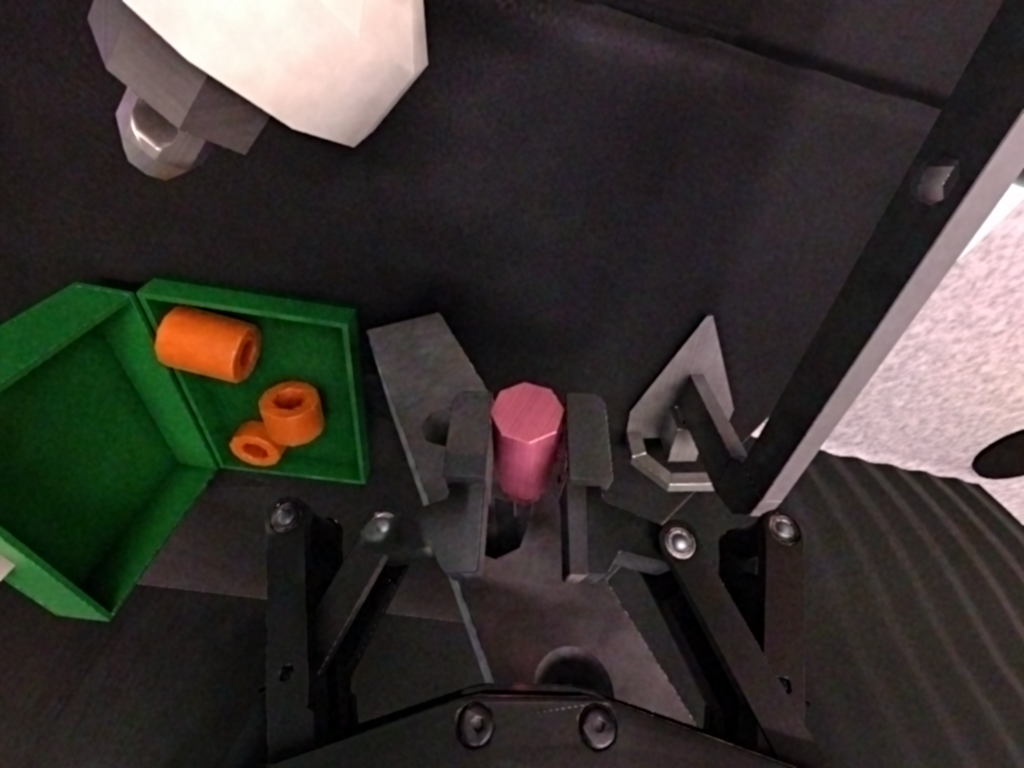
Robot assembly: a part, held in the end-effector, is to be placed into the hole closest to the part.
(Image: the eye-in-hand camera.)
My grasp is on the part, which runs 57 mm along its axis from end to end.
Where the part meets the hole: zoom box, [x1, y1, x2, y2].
[400, 340, 650, 590]
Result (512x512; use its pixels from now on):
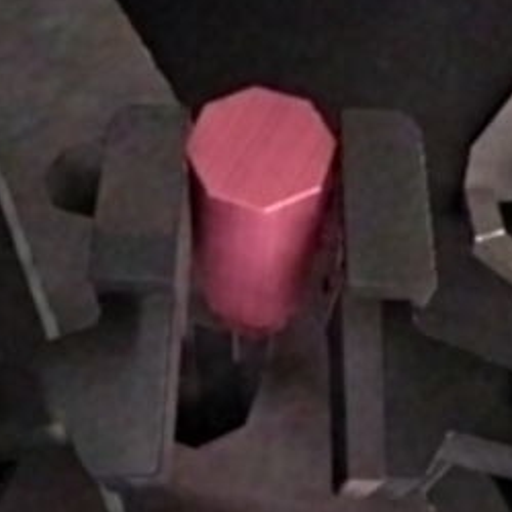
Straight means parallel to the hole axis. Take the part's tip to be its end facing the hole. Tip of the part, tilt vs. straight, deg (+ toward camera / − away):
-9°
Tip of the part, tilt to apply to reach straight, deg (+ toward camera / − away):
9°
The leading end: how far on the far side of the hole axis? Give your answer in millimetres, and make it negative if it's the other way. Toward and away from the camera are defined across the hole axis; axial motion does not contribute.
1.5
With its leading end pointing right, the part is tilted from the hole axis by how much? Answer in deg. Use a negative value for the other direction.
0
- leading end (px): (252, 367)
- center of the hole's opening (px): (194, 382)
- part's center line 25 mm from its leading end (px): (255, 291)
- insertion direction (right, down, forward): [0.02, 0.74, 0.67]
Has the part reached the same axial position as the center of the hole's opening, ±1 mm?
yes
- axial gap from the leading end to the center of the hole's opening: 0.7 mm
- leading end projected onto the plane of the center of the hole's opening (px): (252, 370)
